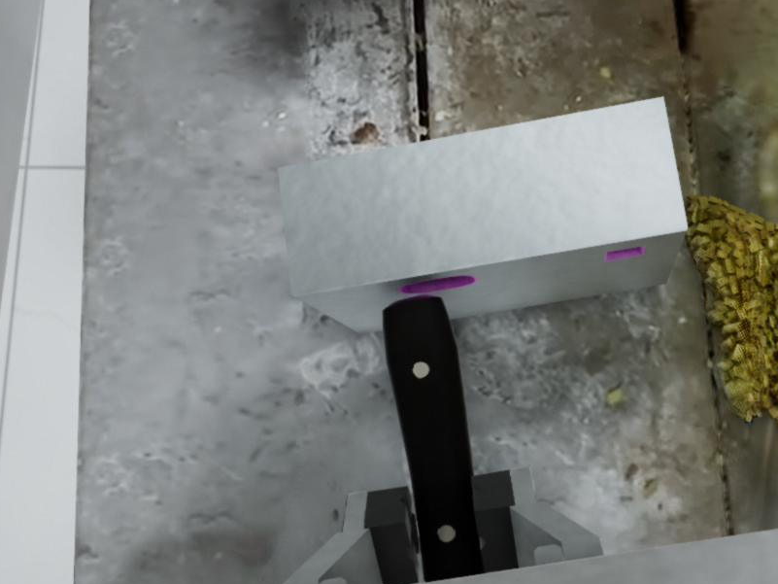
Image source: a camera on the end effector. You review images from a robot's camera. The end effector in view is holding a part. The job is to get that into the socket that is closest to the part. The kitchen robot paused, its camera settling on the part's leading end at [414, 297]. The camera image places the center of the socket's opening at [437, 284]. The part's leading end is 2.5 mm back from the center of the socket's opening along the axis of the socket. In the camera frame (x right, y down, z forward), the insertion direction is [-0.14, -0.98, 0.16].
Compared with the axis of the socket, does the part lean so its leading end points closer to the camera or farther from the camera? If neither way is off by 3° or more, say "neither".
neither

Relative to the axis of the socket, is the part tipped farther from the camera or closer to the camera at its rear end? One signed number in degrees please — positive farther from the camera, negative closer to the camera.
0.9

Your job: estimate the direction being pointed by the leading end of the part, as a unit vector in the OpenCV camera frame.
[-0.15, -0.98, 0.14]

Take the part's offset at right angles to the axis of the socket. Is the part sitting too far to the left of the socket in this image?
Yes

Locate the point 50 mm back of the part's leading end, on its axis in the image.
[441, 493]
